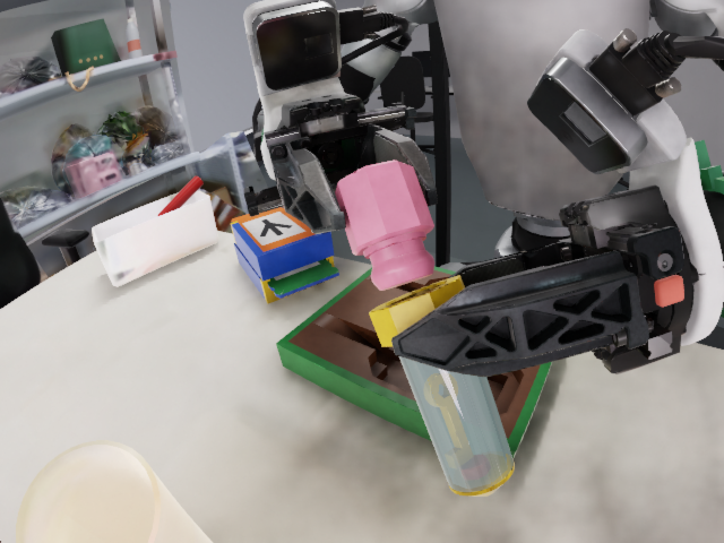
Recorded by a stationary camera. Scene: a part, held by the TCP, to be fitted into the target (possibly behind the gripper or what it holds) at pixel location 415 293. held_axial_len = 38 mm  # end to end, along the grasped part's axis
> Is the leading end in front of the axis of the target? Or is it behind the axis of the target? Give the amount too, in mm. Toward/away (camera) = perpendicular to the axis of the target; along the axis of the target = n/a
Hard to tell from this view: probably between 20.0 mm in front and 5.0 mm behind. A closer look or another angle would help.

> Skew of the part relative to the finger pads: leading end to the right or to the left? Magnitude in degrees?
Left, 1 deg

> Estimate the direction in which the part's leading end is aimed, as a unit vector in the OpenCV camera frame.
[0.30, 0.95, -0.10]

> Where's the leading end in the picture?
[406, 282]

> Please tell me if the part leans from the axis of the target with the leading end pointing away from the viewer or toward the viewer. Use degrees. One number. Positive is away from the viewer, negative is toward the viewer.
-4

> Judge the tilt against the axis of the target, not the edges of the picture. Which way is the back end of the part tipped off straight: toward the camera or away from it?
The back end is tipped away from the camera.

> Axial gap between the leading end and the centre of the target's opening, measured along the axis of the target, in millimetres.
5.5 mm

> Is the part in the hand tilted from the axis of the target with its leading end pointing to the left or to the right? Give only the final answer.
Left

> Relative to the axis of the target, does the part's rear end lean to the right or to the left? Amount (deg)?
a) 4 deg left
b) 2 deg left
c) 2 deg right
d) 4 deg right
d

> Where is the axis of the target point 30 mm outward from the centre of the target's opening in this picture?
[386, 218]

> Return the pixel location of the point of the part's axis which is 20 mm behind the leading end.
[388, 226]
